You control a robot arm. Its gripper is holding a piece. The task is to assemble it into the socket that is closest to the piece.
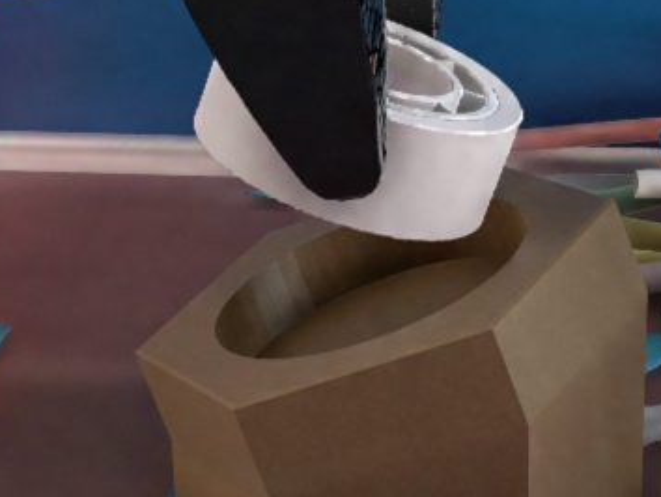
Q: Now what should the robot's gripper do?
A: Tilt the piece's tail end 38° left and 7° farther from the camera, pivoting on its leading end. Shift the piece 2.8 mm farther from the camera. Then guide it straight in.
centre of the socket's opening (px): (369, 274)
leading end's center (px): (338, 168)
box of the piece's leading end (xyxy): [193, 99, 482, 241]
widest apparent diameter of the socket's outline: 332 px
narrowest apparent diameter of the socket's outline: 116 px
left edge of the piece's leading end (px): (194, 131)
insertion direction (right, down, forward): [0.35, 0.89, 0.30]
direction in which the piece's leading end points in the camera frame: [-0.32, 0.89, 0.34]
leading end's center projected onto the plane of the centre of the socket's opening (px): (380, 276)
